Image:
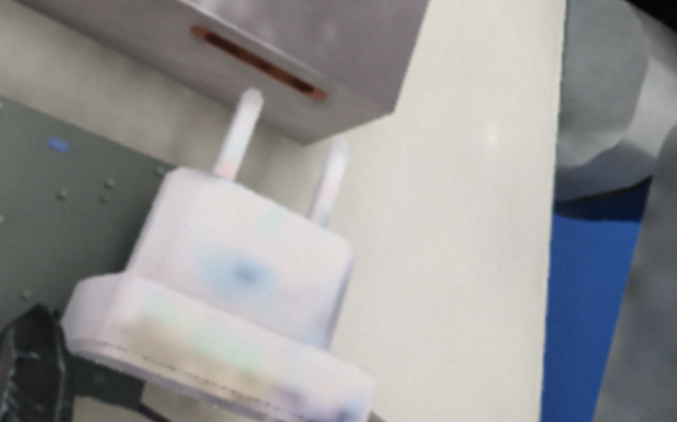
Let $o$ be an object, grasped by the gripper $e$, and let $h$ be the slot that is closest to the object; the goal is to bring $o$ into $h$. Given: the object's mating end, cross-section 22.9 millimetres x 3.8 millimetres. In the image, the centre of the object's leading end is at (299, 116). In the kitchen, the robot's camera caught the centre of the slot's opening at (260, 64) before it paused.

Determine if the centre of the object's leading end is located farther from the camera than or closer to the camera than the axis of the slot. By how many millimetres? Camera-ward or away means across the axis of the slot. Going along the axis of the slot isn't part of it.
6.4 mm closer
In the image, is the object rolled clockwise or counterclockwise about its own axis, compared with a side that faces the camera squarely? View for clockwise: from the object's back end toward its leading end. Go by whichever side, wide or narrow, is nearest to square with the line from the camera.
Clockwise
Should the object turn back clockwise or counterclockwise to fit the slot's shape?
counterclockwise
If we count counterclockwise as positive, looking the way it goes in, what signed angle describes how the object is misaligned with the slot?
-4°
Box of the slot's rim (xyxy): [204, 33, 312, 92]
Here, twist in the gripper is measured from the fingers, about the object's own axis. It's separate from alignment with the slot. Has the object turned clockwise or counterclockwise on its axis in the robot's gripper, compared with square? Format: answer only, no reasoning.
Clockwise
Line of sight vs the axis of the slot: 67°
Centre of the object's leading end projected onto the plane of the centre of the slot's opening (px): (316, 71)
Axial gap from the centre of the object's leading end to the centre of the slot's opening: 9.3 mm
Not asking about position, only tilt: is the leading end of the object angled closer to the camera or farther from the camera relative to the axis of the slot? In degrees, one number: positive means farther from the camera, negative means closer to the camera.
4
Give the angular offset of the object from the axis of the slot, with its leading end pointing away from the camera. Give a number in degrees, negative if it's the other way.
4
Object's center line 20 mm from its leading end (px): (263, 221)
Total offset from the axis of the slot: 12.0 mm
